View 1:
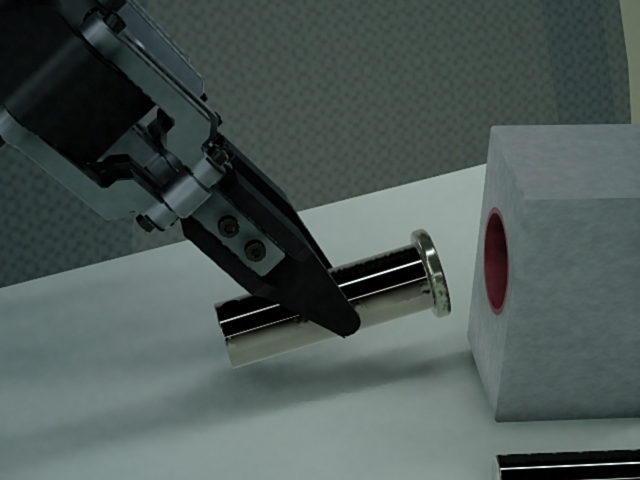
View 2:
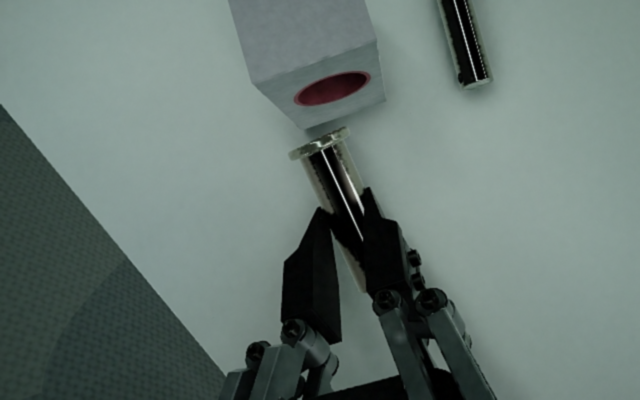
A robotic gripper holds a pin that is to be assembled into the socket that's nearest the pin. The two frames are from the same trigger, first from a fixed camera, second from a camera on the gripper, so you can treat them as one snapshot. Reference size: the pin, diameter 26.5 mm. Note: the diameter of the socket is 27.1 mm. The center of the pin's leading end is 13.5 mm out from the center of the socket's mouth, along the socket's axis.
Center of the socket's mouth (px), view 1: [495, 261]
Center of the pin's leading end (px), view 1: [437, 271]
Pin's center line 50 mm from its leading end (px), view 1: [272, 321]
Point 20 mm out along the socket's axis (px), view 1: [425, 262]
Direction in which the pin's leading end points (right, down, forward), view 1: [0.96, -0.29, 0.06]
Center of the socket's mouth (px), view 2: [332, 89]
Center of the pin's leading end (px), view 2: [316, 138]
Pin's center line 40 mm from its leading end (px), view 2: [356, 228]
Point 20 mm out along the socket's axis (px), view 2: [347, 139]
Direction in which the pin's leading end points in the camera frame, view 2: [-0.41, -0.90, -0.12]
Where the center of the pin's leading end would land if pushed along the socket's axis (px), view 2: [307, 107]
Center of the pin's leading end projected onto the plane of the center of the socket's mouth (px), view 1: [482, 270]
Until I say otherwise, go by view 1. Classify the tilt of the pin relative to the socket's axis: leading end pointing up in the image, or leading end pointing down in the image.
Up
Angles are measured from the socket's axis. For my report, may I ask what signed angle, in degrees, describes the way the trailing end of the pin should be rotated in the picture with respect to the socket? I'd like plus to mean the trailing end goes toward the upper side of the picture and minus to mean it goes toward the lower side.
+15°
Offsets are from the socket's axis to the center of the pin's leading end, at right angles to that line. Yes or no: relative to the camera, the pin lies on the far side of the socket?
Yes
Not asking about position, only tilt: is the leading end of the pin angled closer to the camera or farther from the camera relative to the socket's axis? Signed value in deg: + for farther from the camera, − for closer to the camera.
-3
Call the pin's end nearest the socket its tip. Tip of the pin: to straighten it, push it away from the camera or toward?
Away
